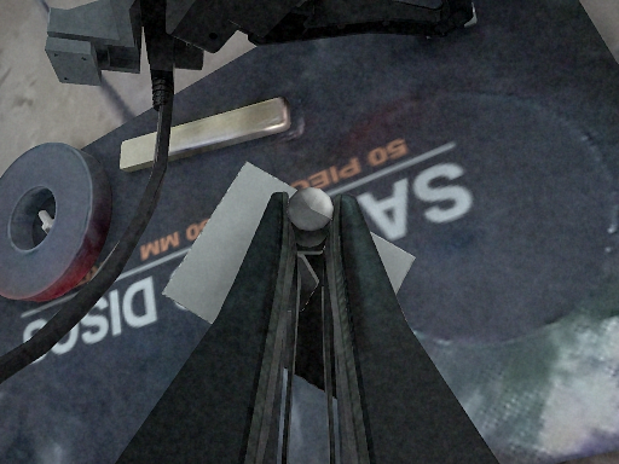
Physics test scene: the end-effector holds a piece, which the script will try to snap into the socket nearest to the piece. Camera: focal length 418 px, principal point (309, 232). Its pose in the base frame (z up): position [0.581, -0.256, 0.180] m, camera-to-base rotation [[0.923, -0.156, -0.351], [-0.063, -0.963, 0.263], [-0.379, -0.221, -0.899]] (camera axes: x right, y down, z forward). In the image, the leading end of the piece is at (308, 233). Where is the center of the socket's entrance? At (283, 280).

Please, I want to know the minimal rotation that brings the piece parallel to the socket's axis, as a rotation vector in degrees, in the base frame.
[1, -1, -1]

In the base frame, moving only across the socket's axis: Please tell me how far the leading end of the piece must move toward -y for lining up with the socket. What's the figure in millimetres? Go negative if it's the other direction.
10.7

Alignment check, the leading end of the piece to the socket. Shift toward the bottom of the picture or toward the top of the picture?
Down

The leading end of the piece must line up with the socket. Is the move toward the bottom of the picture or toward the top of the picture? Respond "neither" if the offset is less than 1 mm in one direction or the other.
Down

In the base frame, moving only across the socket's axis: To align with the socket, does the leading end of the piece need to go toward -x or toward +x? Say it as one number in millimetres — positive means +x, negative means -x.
-6.6

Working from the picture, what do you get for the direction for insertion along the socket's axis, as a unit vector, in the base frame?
[-0.39, 0.09, -0.92]

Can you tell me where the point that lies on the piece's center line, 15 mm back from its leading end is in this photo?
(310, 219)

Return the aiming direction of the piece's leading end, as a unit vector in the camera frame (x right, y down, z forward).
[-0.02, 0.20, 0.98]

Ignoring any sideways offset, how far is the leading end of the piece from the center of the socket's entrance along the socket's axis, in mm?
Hard to tell from nearly end-on: about 0 to 7 mm. A look from the side would settle it.

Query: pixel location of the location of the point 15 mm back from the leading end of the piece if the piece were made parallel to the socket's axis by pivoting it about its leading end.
(309, 221)

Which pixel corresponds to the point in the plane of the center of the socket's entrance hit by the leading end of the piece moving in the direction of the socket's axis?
(308, 235)
